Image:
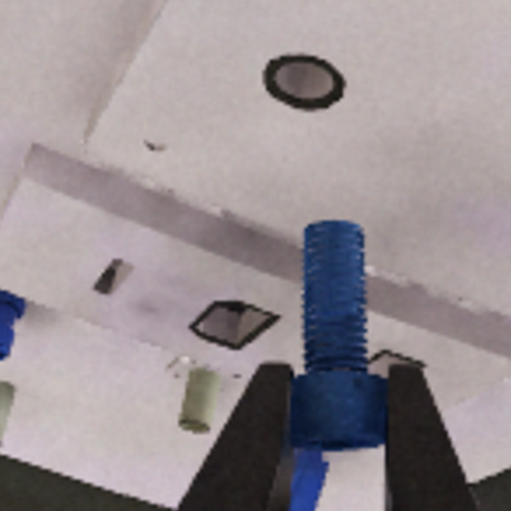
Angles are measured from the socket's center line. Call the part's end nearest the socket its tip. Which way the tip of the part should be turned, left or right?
It should be turned to the right.
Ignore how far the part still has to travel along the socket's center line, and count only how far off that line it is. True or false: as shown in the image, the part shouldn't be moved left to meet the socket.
False
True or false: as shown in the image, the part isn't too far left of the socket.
True
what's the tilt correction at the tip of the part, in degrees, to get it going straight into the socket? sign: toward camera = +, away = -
-10°
